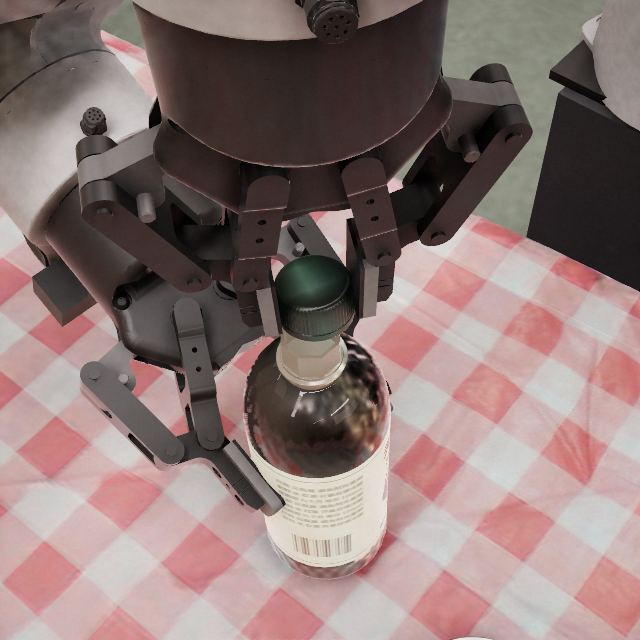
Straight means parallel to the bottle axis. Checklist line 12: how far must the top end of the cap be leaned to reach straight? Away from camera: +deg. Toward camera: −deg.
-4.5°

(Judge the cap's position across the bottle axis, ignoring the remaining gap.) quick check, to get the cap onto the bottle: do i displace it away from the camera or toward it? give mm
toward the camera, 4.5 mm

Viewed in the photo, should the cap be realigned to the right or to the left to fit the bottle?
Left

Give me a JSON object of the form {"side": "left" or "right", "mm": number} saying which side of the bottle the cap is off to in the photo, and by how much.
{"side": "right", "mm": 3.0}
